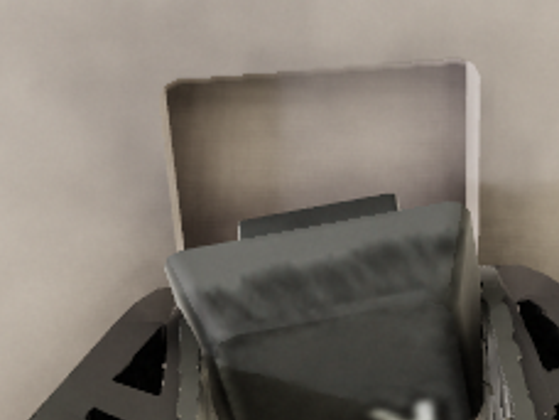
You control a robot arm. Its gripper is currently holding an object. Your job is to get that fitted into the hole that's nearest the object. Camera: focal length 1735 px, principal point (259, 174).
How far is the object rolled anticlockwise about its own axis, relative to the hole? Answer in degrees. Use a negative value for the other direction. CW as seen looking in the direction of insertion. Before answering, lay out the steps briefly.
Across its leading end, its midline runs from (251, 274) to (407, 246)
Matched to the hole, that would run from (250, 267) to (408, 253)
So it's rolled about 8° anticlockwise
Answer: 8

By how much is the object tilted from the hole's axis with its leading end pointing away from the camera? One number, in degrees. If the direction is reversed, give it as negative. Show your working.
Leading end at (329, 260)
10 mm back along its center line: (345, 385)
If it were straight, that would be at (340, 367)
The difference has a component of 19.8 px further from the camera
At about 12.67 px/mm, that's 19.8 / 12.67 = 1.6 mm
Its rear end leans asin(1.6 / 10) = 9° that way, so its leading end points nearer to the camera
Answer: -9

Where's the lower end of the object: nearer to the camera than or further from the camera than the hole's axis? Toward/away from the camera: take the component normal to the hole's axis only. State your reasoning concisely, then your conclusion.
Leading end at (329, 260), hole at (325, 199)
Gap along the axis ≈ 3.7 mm
Pushed straight in, it lands at (325, 224)
Its miss has a component of 24.7 px further from the camera
Scale that way ≈ 12.39 px/mm
Offset = 24.7 / 12.39 = 2.0 mm
Answer: Further

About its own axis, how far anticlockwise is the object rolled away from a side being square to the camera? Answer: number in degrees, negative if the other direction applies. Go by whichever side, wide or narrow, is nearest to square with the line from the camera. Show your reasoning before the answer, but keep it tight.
Across its leading end, its midline runs from (251, 274) to (407, 246)
Square to the camera, that would run from (250, 270) to (408, 250)
So it's rolled about 5° anticlockwise
Answer: 5

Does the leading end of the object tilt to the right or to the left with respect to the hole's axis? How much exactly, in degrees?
Left, 1°

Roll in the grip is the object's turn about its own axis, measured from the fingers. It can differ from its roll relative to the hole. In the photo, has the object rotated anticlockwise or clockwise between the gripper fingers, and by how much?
It has rotated 8° anticlockwise between the fingers.

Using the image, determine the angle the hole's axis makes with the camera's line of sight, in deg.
37°

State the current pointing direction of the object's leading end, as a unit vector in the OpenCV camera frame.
[-0.07, -0.70, 0.71]

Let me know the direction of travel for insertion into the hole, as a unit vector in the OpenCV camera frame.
[-0.03, -0.58, 0.81]
